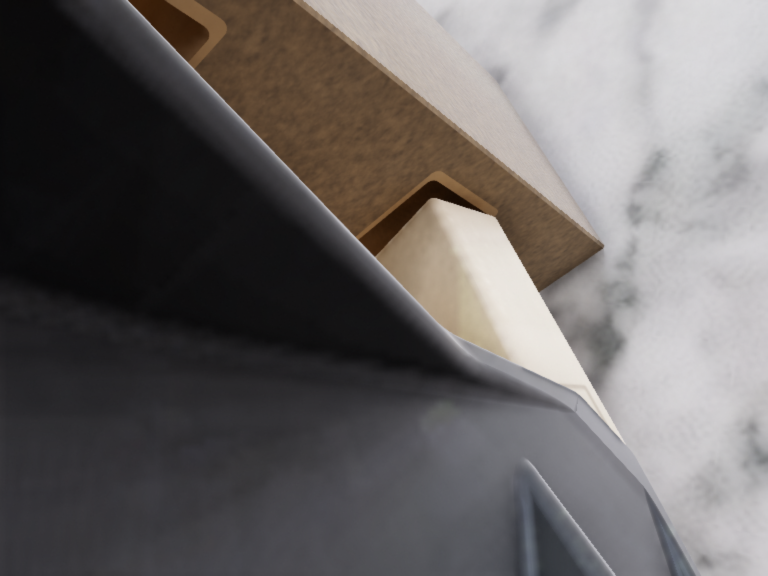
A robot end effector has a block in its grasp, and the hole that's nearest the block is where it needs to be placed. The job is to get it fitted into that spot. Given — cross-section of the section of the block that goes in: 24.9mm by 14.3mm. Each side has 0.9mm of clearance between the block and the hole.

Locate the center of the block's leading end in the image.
(410, 259)

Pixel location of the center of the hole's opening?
(395, 252)

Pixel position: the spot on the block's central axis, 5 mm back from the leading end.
(422, 286)

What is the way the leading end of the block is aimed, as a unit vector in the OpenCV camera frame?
[-0.34, -0.79, 0.52]

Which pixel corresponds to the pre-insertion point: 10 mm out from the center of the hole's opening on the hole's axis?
(419, 305)

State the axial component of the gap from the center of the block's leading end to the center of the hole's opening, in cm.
0.23 cm

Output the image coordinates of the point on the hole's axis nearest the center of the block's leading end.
(400, 263)

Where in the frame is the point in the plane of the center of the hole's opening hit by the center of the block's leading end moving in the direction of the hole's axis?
(405, 248)

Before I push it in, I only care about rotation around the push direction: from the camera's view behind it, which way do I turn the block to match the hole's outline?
Clockwise

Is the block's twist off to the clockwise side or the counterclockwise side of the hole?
counterclockwise

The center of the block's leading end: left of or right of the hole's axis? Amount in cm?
right, 0.16 cm

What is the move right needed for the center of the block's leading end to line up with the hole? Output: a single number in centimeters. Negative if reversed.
-0.16

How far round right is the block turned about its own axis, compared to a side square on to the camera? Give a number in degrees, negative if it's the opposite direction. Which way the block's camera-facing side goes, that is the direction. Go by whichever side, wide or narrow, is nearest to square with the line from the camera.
-34.8
